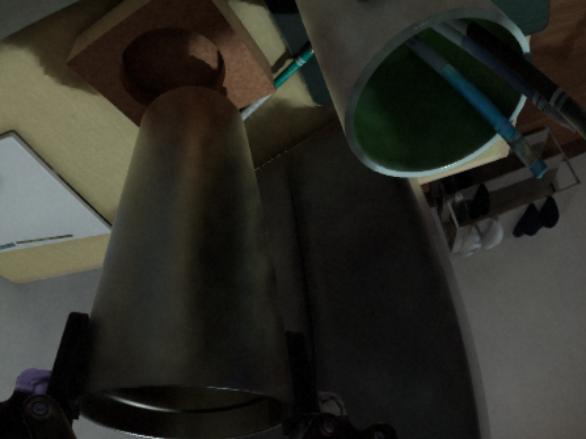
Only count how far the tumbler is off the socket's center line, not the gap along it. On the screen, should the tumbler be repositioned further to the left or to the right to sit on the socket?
It should be repositioned further to the left.
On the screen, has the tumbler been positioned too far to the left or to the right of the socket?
It has been positioned too far to the right.
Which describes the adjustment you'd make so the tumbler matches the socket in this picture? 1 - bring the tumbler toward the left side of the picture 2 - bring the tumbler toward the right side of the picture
1
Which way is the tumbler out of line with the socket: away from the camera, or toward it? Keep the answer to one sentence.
It is out of line away from the camera.
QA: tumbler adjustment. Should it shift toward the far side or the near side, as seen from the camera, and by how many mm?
Near side, 28 mm
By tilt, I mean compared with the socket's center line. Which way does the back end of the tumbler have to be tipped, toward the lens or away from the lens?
Away from the lens
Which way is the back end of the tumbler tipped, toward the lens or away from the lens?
Toward the lens
